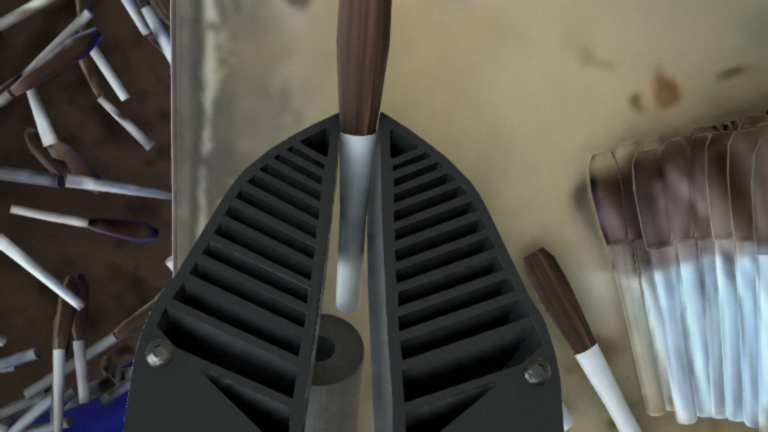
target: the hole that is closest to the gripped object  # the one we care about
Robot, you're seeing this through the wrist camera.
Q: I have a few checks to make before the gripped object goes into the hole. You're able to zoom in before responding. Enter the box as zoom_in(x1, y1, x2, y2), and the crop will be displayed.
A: zoom_in(230, 130, 460, 360)
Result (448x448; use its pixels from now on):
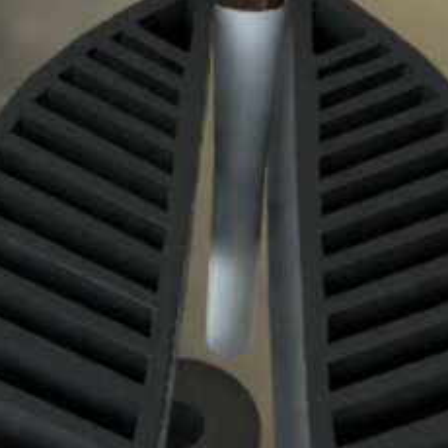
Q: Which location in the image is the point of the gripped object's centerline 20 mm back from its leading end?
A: [238, 184]
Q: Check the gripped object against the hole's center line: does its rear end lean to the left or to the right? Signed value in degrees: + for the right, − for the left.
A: 0
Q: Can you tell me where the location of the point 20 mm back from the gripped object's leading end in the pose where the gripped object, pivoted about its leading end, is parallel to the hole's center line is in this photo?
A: [238, 194]
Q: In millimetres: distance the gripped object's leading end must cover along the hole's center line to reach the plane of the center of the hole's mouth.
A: 2.6 mm
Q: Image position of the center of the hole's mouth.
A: [173, 425]
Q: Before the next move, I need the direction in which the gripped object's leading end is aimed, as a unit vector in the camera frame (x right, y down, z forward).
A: [-0.06, 0.75, 0.66]
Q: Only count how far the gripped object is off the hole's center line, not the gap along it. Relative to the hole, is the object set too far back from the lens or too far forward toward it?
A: Too far back from the lens, 8.4 mm.
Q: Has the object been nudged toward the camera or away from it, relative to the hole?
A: Away from it
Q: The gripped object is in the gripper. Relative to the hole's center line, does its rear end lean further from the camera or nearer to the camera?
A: further
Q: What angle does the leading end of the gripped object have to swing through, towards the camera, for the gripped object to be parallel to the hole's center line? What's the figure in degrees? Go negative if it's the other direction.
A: -3
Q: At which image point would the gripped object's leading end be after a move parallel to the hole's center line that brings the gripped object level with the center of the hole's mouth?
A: [228, 357]
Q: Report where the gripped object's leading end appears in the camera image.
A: [229, 340]
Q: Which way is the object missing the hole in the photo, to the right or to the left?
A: It's missing it to the right.
